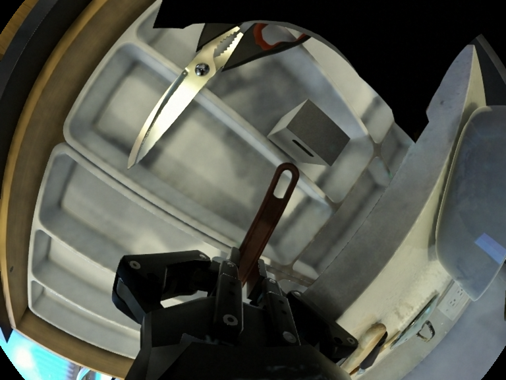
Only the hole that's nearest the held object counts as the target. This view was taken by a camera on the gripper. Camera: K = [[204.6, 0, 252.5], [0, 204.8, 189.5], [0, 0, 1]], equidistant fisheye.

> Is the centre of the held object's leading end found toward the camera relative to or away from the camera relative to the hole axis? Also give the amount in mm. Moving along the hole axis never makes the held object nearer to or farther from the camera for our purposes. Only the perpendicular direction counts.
Hard to tell from this view: probably between 4.0 mm toward and 11.0 mm away. A closer look or another angle would help.

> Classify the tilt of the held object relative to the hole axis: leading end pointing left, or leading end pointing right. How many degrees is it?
Left, 13°

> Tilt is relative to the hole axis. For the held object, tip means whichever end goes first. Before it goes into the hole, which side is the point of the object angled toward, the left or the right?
It's angled toward the left.

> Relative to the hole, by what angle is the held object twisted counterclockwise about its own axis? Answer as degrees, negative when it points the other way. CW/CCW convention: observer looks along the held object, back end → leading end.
5
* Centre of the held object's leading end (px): (292, 163)
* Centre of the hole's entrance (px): (303, 148)
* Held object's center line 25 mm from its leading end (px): (279, 191)
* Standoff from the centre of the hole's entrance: 14.2 mm
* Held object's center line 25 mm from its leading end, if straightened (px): (273, 188)
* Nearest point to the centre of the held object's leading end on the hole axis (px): (292, 162)
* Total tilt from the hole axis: 13°
